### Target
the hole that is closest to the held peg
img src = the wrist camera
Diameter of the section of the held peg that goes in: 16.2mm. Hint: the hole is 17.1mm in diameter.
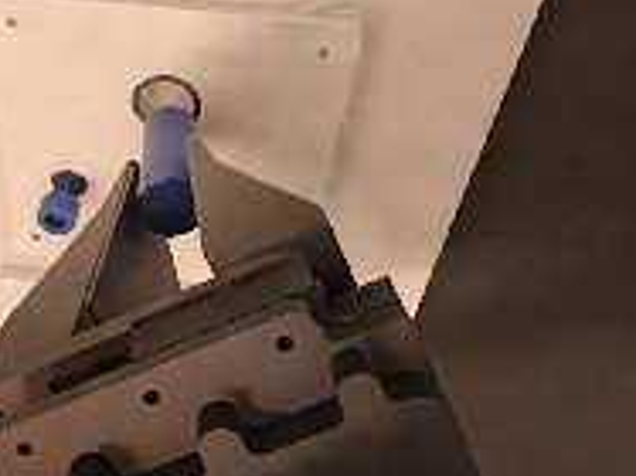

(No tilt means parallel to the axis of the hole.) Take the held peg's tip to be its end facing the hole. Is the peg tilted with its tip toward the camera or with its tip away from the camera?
It's tilted 16° with its tip away from the camera.
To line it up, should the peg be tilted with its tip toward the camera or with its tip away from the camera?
Tilt it 16° with its tip toward the camera.
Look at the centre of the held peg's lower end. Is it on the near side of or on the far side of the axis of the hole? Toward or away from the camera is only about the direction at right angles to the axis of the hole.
Far side
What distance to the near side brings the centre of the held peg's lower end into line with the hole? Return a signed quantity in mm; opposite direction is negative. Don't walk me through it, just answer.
5
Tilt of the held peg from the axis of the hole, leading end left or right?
Left
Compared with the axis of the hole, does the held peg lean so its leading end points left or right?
Left
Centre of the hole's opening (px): (166, 104)
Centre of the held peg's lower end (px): (169, 130)
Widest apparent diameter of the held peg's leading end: 53 px
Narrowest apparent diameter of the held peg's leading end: 48 px
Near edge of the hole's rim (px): (170, 81)
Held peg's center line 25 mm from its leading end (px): (170, 165)
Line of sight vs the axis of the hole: 36°
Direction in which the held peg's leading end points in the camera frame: [-0.06, -0.37, 0.93]
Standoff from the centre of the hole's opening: 6 mm
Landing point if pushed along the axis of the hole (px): (172, 118)
